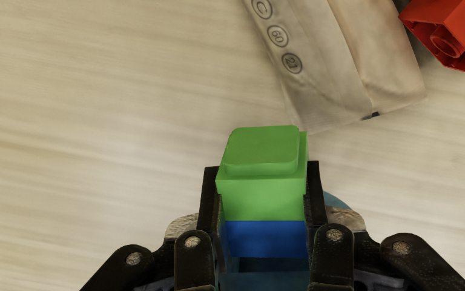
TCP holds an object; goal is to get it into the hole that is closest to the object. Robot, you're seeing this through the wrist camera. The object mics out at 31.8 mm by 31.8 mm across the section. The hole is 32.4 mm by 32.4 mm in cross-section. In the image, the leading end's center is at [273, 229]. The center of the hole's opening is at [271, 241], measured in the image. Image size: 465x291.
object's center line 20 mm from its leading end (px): [268, 192]
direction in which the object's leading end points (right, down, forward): [0.15, 0.84, 0.52]
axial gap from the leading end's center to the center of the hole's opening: 5 mm
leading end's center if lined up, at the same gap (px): [270, 233]
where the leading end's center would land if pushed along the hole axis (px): [274, 238]
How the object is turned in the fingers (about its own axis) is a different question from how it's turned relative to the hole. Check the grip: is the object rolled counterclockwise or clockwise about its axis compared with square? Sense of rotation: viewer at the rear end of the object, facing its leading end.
clockwise
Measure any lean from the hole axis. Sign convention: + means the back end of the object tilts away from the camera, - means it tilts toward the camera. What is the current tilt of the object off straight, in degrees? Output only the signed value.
+2
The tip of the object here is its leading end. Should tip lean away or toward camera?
away
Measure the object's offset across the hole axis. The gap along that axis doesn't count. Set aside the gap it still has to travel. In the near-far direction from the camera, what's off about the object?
It's too far from the camera.
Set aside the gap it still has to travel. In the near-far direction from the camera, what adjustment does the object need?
Move it nearer the camera.
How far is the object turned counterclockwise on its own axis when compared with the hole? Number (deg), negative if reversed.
-4
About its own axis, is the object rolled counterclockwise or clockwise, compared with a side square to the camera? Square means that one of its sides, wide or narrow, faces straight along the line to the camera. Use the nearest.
clockwise
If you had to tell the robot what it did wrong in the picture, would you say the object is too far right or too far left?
I'd say it's too far right.
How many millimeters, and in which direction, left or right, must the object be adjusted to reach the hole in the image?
2 mm, left
